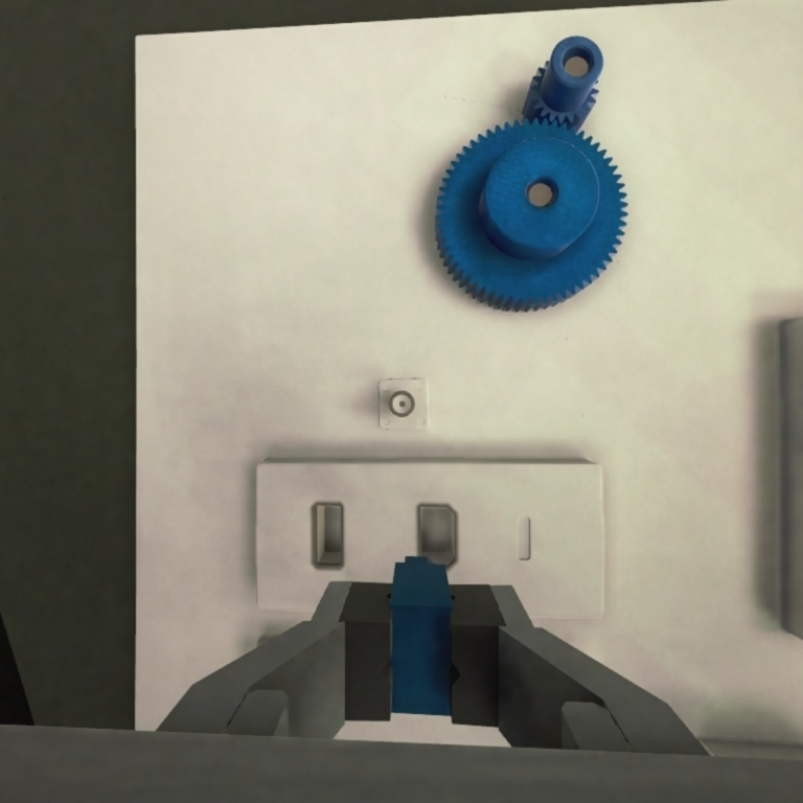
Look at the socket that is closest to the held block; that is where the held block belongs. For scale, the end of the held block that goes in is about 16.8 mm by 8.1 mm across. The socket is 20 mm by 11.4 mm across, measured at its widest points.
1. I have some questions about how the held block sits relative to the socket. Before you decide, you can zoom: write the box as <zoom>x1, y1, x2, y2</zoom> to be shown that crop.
<zoom>320, 500, 540, 720</zoom>
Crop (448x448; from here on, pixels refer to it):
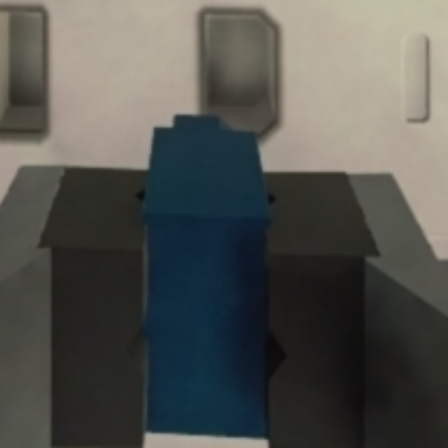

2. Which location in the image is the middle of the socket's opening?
(240, 75)

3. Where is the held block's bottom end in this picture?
(204, 178)

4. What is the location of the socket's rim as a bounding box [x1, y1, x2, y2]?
[205, 15, 276, 136]

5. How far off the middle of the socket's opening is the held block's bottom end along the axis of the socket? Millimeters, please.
26 mm

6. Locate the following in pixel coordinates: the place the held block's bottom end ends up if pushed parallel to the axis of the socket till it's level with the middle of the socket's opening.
(203, 96)

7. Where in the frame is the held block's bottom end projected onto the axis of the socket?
(251, 152)

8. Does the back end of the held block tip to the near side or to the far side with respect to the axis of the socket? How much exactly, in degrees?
1° to the far side

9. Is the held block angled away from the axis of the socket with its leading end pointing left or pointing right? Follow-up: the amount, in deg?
0°

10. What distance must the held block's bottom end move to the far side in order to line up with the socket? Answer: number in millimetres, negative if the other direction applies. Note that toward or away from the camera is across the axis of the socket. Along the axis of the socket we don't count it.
-3

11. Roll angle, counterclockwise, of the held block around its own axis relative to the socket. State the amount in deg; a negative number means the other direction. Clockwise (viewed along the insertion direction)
-1
